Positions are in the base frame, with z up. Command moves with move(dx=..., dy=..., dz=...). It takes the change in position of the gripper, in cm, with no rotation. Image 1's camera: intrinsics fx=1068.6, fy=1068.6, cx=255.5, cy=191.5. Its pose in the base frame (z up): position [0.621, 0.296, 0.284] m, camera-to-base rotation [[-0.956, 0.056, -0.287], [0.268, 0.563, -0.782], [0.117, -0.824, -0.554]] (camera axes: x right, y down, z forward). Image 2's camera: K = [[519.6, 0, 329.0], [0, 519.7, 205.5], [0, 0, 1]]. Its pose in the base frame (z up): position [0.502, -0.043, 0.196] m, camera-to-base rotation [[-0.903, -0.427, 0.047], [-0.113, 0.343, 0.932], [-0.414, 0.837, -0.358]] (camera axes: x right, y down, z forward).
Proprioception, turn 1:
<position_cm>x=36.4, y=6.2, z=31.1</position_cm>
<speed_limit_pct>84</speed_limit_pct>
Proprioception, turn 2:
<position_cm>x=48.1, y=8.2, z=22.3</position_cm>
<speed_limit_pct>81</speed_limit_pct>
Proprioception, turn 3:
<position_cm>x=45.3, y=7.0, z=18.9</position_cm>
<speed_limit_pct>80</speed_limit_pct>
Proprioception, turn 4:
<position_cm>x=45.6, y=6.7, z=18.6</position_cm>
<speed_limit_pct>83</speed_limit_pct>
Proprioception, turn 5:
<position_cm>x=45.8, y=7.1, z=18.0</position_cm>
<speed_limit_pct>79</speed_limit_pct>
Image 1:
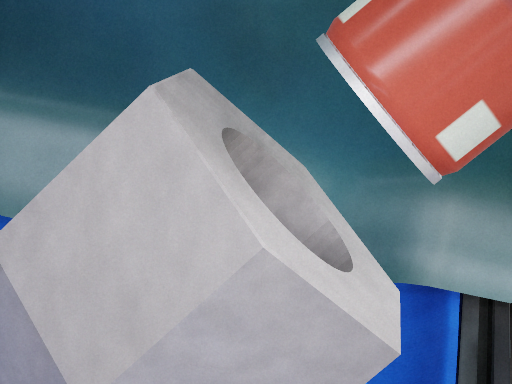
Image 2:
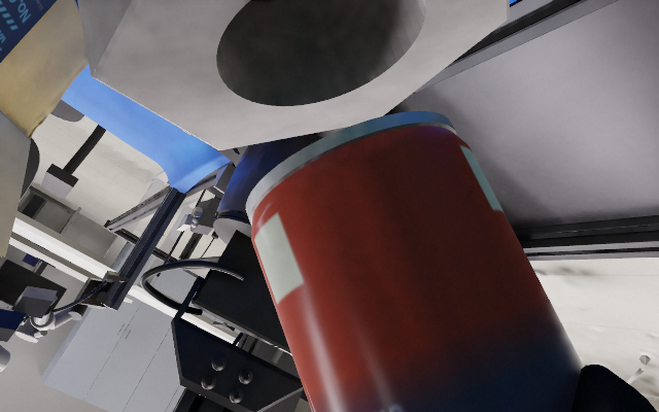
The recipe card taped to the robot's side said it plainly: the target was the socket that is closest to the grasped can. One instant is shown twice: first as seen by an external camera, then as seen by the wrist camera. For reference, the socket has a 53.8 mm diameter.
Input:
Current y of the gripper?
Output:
7.1 cm

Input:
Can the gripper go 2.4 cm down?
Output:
move(dx=0.0, dy=0.0, dz=-2.4)

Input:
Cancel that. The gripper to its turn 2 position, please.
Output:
move(dx=2.3, dy=1.1, dz=4.3)
